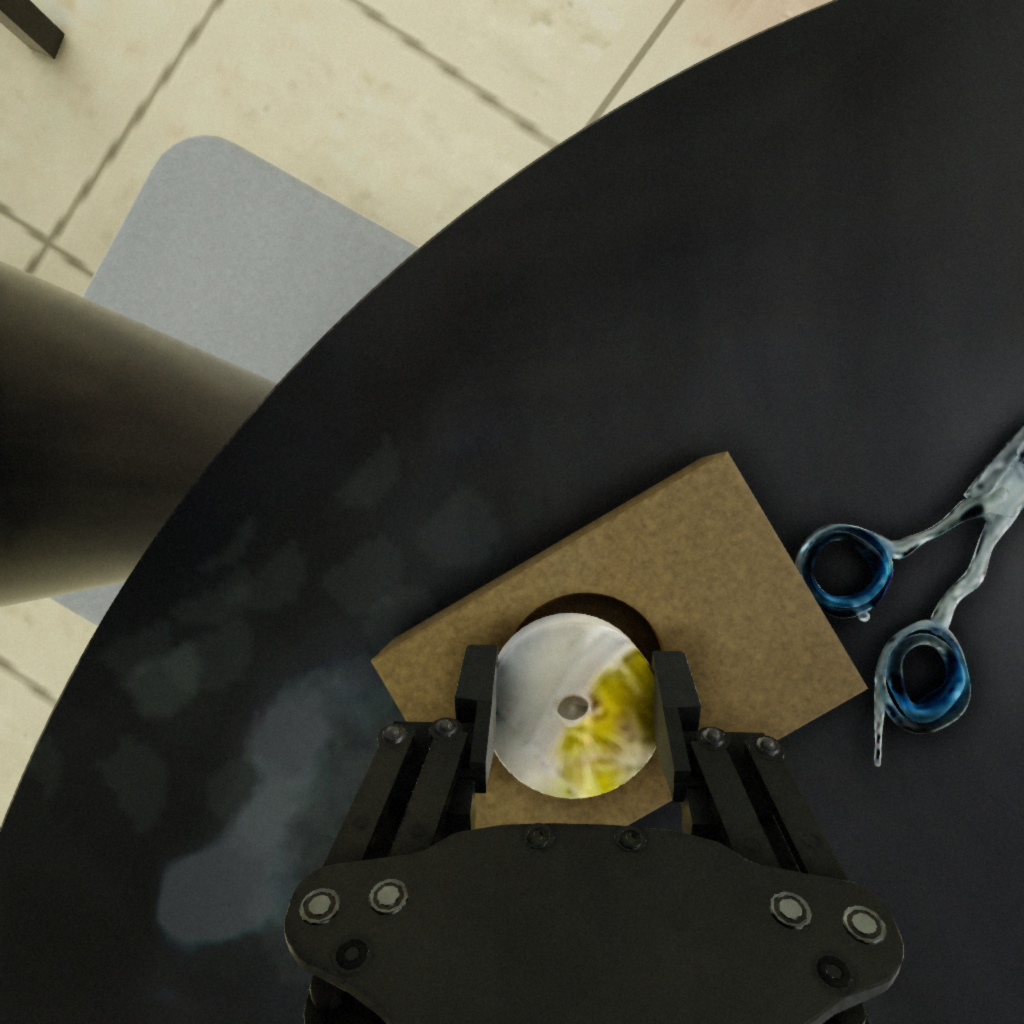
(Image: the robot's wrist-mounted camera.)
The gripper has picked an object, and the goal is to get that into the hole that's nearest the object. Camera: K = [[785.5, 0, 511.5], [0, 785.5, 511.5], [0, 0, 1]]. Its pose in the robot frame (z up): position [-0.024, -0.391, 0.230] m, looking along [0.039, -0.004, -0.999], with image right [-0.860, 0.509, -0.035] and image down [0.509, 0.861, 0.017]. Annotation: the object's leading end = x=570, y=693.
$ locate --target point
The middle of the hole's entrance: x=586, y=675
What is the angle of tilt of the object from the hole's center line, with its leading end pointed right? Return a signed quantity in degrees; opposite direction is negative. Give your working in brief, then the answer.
Leading end at x=570, y=693
10 mm back along its center line: x=572, y=703
If it were straight, that would be at x=571, y=704
The difference has a component of 0.2 px right
At about 4.2 px/mm, that's 0.2 / 4.2 = 0.0 mm
Its tail end leans asin(0.0 / 10) = 0° that way
=> 0
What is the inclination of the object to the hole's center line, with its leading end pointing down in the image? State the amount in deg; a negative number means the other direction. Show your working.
Leading end at x=570, y=693
10 mm back along its center line: x=572, y=703
If it were straight, that would be at x=571, y=704
The difference has a component of 0.8 px up in the image
At about 4.18 px/mm, that's 0.8 / 4.18 = 0.2 mm
Its tail end leans asin(0.2 / 10) = 1° that way, so its leading end points down in the image
=> 1
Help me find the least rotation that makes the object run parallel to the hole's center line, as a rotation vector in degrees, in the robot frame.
[-1, 1, 0]
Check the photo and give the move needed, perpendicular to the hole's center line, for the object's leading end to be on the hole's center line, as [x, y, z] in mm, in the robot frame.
[-5.8, -1.7, 0.0]
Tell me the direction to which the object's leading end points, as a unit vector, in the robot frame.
[0.01, 0.01, -1.00]
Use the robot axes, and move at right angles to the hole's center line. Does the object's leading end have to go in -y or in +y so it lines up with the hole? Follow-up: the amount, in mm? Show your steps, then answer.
Move right ≈ 4.1 mm, along [-0.86, 0.51, 0.00]
Move down in the image ≈ -4.4 mm, along [0.51, 0.86, 0.00]
y: 4.1 × 0.51 + -4.4 × 0.86 = -1.7 mm
=> -y, 1.7 mm
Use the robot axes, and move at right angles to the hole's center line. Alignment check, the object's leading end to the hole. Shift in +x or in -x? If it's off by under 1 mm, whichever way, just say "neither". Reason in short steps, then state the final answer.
Move right ≈ 4.1 mm, along [-0.86, 0.51, 0.00]
Move down in the image ≈ -4.4 mm, along [0.51, 0.86, 0.00]
x: 4.1 × -0.86 + -4.4 × 0.51 = -5.8 mm
=> -x
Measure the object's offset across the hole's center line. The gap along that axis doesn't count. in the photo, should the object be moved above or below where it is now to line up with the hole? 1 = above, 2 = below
1
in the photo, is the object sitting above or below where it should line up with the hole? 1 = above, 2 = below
2
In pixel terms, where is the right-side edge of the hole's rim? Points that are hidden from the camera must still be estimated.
x=670, y=676
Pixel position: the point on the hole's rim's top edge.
x=586, y=592
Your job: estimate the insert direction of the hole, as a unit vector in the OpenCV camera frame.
[0.03, -0.02, 1.00]
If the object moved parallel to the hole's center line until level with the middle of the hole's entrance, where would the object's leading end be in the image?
x=570, y=692
